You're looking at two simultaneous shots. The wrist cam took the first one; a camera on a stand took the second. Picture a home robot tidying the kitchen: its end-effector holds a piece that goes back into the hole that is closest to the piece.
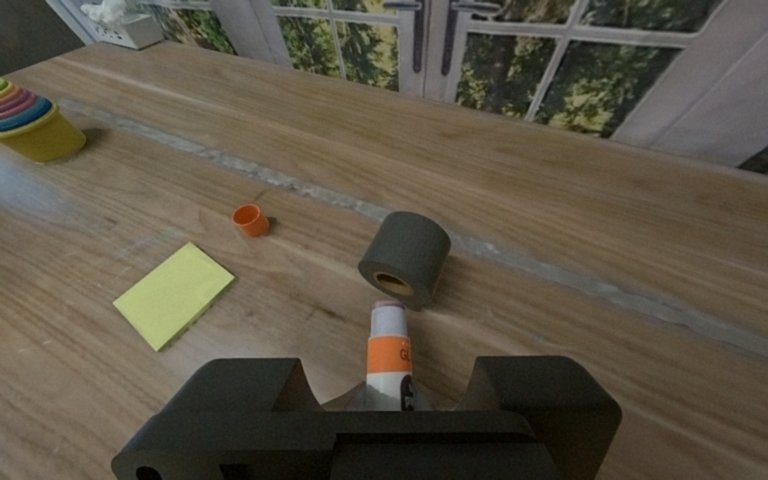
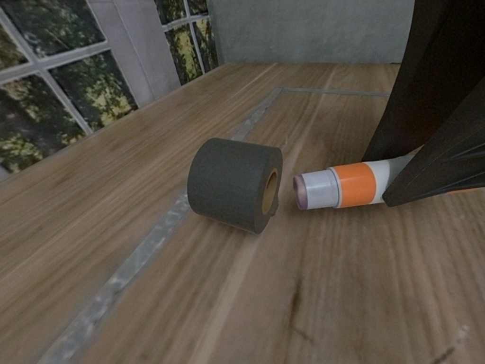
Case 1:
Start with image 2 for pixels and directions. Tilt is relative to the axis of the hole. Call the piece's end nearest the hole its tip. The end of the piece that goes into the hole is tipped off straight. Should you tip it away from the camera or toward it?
away

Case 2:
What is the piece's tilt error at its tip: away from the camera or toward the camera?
The tip is off by 14° toward the camera.

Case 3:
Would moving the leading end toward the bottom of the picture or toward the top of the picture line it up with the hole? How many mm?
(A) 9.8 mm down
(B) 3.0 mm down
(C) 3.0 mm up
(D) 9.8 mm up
B

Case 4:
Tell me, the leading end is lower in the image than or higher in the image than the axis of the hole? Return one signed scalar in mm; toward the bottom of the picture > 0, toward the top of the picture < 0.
-3.0

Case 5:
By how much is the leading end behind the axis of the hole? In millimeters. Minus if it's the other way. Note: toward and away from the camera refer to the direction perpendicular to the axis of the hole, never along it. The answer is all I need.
1.9

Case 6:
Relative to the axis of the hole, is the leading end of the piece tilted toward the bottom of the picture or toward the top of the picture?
down

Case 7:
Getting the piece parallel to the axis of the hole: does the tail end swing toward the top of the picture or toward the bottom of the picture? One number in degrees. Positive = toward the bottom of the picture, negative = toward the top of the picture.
22
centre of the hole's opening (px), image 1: [392, 284]
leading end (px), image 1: [388, 304]
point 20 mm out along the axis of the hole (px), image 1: [381, 307]
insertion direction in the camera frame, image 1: [0.42, -0.77, 0.48]
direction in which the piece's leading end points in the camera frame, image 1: [0.00, -0.79, 0.61]
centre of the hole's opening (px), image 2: [270, 191]
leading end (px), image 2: [294, 192]
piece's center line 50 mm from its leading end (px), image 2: [372, 182]
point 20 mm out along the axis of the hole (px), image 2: [299, 198]
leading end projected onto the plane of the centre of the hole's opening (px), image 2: [272, 187]
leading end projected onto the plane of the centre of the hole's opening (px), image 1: [397, 285]

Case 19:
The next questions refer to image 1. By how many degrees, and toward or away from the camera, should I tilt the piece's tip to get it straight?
10 degrees, toward the camera.

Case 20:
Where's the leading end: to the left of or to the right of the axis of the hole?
right

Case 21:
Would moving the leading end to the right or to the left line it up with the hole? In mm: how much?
left, 3.4 mm
